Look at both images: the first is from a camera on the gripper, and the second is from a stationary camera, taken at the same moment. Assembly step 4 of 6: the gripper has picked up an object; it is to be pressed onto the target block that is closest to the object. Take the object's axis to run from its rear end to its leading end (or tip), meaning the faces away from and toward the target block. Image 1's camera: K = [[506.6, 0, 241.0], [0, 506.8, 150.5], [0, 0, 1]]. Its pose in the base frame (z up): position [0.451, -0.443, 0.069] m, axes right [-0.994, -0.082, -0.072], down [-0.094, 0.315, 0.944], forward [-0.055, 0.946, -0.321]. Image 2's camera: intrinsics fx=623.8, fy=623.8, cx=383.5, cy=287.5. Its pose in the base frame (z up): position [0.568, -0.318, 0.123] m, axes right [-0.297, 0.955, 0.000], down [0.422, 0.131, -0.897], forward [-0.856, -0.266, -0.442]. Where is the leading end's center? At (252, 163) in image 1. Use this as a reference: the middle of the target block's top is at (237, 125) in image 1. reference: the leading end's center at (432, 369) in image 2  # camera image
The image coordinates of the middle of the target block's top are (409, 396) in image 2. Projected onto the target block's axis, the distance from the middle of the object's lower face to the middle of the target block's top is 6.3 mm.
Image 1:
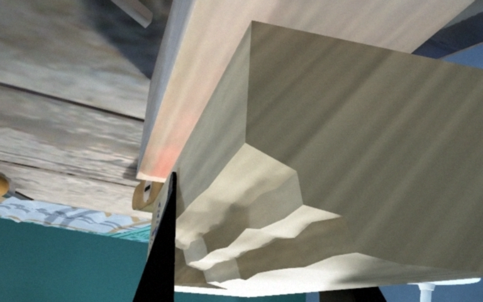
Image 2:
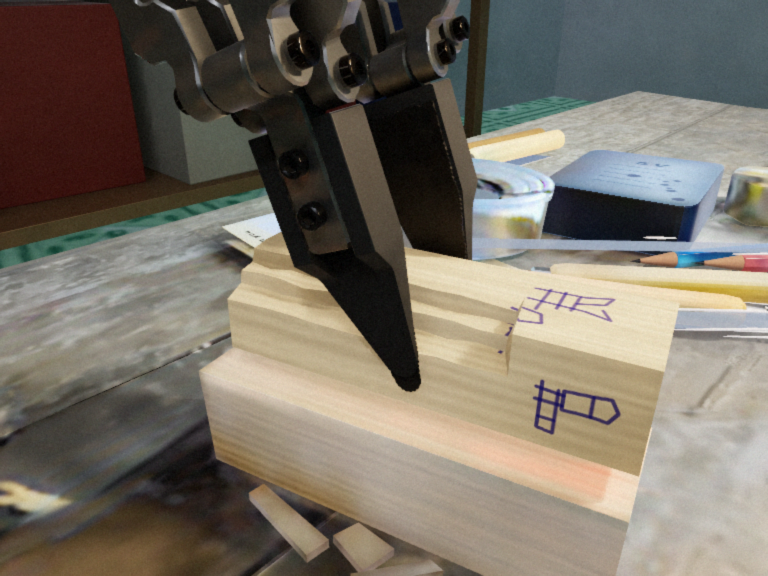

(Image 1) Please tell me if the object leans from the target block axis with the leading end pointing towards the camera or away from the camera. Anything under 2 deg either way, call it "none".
none
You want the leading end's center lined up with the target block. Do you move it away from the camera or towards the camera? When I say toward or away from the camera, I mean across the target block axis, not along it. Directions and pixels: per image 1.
towards
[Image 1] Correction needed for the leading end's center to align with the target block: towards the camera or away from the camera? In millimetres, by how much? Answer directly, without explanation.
4.8 mm towards
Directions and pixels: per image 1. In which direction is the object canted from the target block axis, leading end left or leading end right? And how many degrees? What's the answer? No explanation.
0 deg
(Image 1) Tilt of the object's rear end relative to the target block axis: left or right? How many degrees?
0 deg
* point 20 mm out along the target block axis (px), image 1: (229, 224)
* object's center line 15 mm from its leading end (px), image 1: (248, 237)
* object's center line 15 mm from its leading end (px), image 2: (435, 315)
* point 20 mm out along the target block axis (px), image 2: (411, 326)
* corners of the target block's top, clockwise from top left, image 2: (197, 370), (272, 318), (653, 426), (631, 523)
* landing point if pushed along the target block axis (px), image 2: (431, 391)
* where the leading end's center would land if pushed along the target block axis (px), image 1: (254, 135)
